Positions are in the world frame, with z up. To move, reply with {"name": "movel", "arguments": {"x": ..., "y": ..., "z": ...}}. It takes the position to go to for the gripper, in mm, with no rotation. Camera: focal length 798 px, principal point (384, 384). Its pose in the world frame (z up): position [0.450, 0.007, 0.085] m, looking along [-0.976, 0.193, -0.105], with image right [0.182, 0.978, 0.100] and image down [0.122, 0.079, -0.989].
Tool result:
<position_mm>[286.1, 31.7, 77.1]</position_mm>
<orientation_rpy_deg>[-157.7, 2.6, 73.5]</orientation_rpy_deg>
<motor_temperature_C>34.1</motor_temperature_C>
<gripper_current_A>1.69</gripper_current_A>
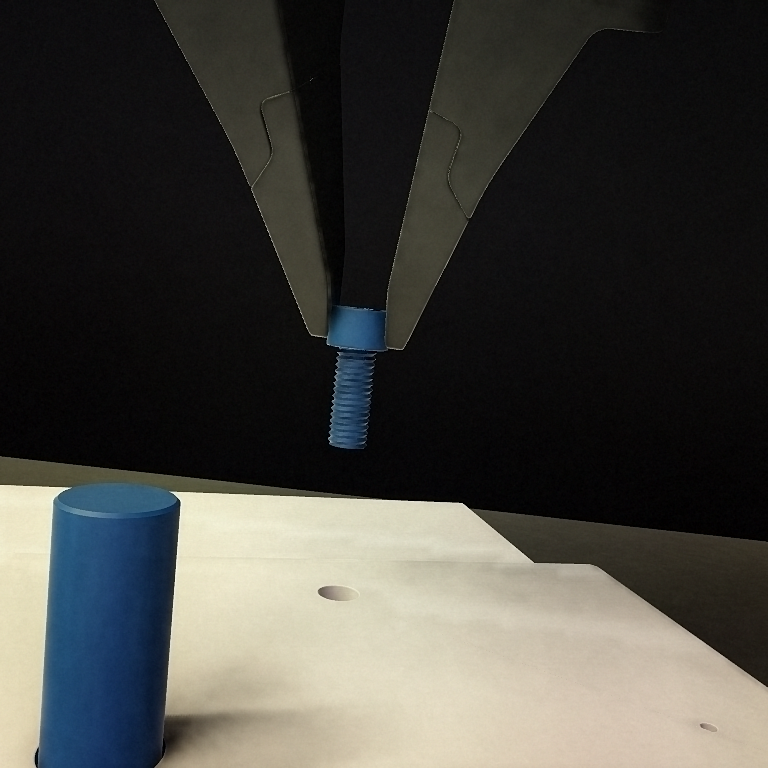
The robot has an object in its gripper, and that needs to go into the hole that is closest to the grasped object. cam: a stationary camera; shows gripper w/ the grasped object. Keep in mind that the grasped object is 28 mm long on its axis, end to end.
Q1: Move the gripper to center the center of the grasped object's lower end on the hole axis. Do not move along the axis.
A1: {"name": "movel", "arguments": {"x": 278.6, "y": 34.2, "z": 77.1}}
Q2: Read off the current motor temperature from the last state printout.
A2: 34.1 C
